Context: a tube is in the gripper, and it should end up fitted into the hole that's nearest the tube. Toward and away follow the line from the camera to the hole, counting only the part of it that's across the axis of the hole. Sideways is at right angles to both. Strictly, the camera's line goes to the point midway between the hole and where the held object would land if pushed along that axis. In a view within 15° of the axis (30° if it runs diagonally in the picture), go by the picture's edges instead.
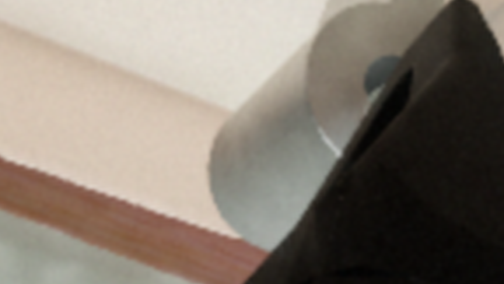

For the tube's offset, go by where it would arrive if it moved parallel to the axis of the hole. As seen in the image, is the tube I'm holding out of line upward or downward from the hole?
downward
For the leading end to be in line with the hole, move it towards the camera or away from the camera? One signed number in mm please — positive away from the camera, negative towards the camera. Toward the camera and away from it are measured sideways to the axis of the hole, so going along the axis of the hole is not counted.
9.9
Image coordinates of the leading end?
[394, 118]
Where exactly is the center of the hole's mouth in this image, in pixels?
[395, 87]
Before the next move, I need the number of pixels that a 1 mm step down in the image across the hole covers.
5.3
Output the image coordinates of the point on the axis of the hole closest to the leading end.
[416, 71]
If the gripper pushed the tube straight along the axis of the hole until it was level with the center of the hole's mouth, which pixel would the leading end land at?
[373, 133]
